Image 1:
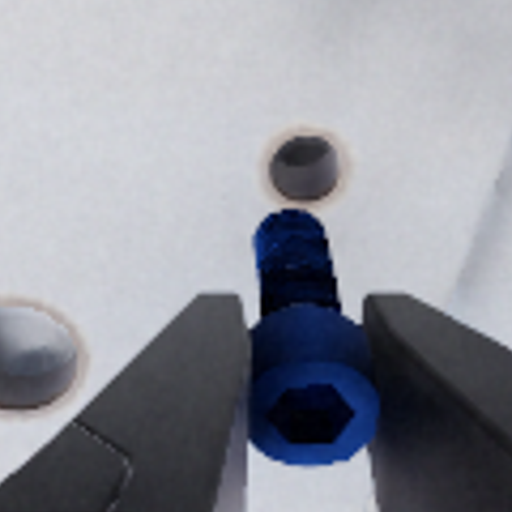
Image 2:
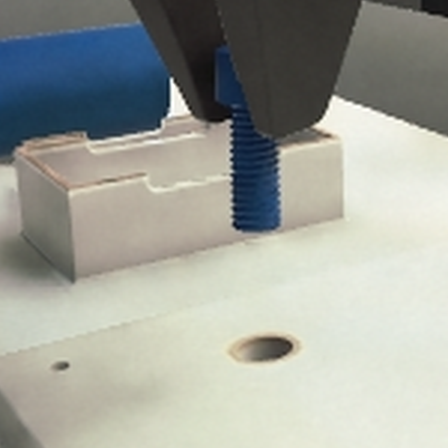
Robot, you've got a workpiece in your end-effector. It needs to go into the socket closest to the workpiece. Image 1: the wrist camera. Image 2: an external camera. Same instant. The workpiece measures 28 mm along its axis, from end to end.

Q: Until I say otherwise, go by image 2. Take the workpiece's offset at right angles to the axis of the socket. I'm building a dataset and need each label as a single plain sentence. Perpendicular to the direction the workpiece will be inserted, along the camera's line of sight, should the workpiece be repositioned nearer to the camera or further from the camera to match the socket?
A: It should be repositioned further from the camera.
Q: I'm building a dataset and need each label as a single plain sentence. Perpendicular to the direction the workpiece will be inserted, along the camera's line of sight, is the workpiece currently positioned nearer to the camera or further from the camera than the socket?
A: It is positioned nearer to the camera.
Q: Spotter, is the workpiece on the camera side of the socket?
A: Yes
